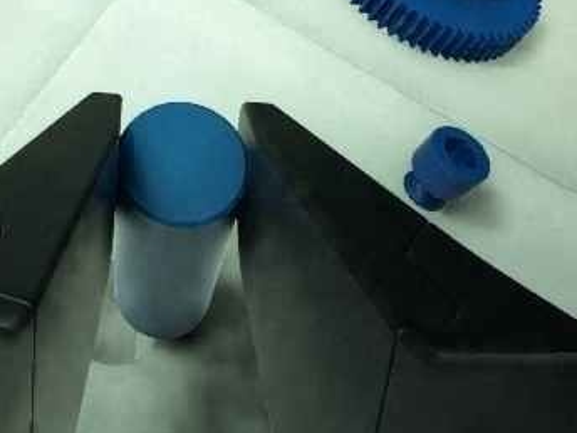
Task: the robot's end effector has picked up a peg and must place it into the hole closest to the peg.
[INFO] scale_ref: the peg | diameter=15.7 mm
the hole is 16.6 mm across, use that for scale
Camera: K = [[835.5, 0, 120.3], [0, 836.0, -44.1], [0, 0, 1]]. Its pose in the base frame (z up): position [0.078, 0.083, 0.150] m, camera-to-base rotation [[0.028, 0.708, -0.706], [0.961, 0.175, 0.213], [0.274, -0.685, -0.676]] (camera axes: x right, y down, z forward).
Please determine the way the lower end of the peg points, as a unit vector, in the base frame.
[-0.12, 0.27, -0.96]
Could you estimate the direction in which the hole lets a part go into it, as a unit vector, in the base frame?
[0.00, 0.00, -1.00]
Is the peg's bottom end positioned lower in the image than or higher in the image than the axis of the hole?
higher
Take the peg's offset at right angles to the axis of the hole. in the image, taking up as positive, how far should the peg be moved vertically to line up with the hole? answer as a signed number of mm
-3 mm
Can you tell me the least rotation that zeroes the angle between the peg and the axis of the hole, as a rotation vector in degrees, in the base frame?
[-16, -7, 0]
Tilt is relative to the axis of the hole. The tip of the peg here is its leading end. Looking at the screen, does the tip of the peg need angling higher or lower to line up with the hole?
Lower
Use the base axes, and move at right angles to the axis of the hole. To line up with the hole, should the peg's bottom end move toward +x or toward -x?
+x
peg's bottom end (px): [162, 288]
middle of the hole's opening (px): [110, 308]
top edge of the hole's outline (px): [110, 258]
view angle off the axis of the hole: 27°
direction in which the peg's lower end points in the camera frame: [-0.01, 0.62, 0.79]
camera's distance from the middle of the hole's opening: 14.6 cm
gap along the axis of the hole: 3 mm
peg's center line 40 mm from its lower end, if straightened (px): [256, 160]
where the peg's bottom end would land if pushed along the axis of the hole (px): [156, 295]
